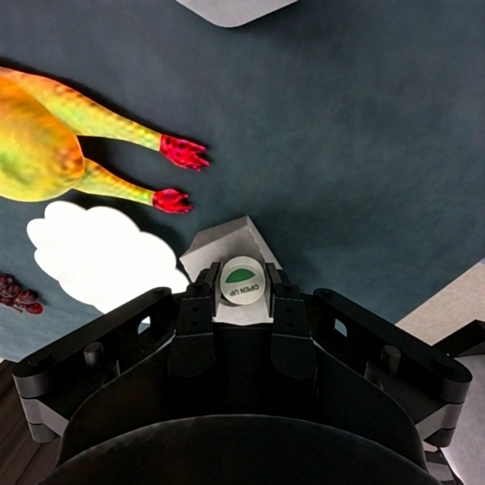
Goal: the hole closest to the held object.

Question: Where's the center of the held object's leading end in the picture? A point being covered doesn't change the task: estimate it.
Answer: x=242, y=276

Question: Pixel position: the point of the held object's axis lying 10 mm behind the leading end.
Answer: x=242, y=282

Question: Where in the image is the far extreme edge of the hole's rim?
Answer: x=232, y=306

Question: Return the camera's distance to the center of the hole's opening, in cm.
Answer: 16.8 cm

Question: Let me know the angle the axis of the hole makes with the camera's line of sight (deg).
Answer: 22

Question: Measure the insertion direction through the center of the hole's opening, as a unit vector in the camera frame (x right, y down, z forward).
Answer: [-0.01, -0.19, 0.98]

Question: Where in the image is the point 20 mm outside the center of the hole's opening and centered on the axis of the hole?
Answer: x=232, y=295

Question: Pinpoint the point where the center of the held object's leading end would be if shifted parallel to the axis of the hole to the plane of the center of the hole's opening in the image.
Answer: x=242, y=274

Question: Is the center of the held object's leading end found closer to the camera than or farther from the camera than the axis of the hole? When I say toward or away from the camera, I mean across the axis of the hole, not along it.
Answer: Closer

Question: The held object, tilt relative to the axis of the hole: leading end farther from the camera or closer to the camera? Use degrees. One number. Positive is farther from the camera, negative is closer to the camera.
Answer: -4
